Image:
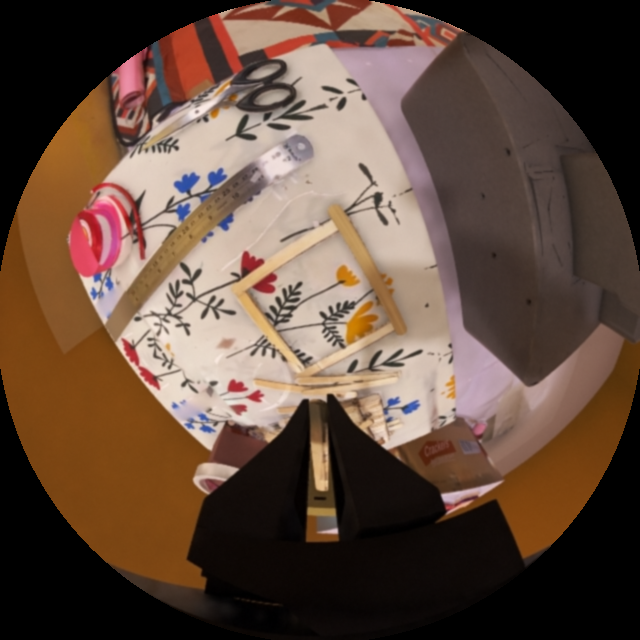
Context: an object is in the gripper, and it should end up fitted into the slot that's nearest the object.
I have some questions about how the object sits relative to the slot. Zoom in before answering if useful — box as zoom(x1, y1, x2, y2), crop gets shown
zoom(270, 450, 370, 550)
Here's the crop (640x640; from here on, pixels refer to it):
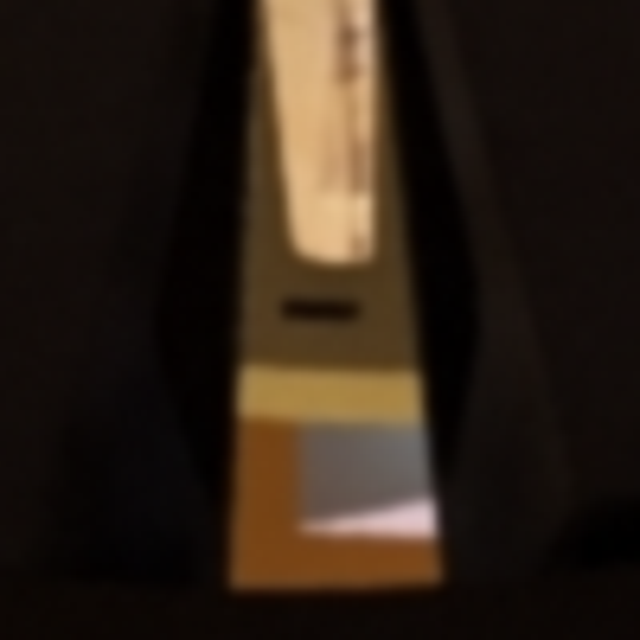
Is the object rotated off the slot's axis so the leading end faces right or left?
right
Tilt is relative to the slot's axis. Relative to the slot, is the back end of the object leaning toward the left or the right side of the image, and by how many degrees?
Toward the left side, 7 degrees
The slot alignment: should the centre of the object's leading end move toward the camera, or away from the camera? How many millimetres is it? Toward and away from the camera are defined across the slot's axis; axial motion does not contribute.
away, 3 mm
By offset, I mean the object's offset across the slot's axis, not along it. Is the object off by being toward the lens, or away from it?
Toward the lens, 3 mm.
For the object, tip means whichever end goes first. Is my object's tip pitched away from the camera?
Yes.
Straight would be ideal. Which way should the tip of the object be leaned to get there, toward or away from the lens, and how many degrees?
Toward the lens, 5°
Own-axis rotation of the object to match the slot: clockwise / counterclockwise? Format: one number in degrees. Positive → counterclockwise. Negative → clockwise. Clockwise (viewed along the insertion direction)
9
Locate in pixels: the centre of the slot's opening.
(321, 310)
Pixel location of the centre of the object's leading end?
(333, 257)
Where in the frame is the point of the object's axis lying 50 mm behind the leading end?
(325, 108)
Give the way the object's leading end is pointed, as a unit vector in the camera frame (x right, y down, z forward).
[0.02, 0.90, 0.43]
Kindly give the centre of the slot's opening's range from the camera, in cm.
24.3 cm
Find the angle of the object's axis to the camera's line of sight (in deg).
21°
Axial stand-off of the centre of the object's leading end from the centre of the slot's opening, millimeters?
Hard to tell at this size: probably 23 to 48 mm. A closer look would help.
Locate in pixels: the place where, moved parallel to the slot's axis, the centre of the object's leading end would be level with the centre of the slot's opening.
(307, 325)
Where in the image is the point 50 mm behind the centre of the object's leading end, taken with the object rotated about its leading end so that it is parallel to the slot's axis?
(392, 95)
